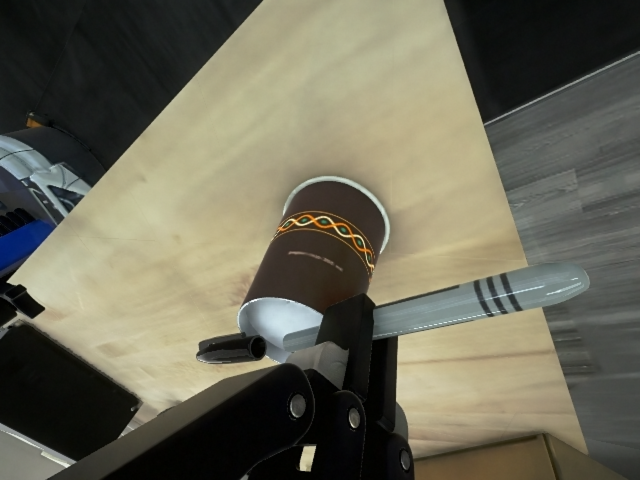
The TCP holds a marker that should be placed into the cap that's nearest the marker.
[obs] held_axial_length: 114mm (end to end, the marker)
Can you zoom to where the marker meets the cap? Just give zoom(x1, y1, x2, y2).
zoom(250, 280, 360, 390)
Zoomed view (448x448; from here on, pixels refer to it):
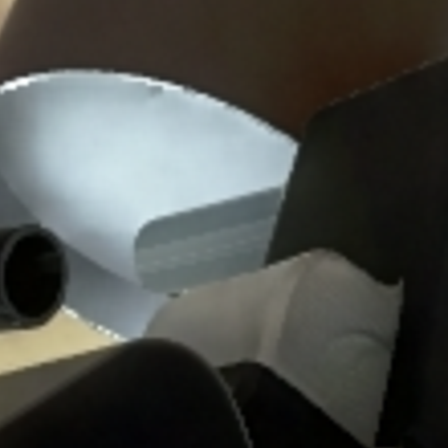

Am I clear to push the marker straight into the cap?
Not yet. Swing the marker's rear end 3 deg down in the image and 10 deg farther from the camera, pivoting on its leading end. Shift the marker 2.3 mm closer to the camera. Then guide it straight in.

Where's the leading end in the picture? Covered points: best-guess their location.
[161, 255]

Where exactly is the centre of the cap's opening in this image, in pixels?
[34, 274]

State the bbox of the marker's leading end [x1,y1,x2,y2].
[133, 218, 188, 294]

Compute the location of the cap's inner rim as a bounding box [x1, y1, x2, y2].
[4, 233, 62, 318]

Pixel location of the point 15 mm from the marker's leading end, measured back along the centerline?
[245, 236]

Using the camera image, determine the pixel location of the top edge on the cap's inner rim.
[32, 232]

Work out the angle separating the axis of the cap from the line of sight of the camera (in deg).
44 deg

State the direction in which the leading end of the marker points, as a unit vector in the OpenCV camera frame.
[-0.71, 0.38, 0.59]

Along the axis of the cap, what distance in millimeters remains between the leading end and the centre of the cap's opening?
19.7 mm

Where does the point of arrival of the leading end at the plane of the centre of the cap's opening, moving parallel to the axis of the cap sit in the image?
[46, 272]

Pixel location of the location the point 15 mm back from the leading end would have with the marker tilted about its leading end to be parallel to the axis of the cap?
[260, 241]
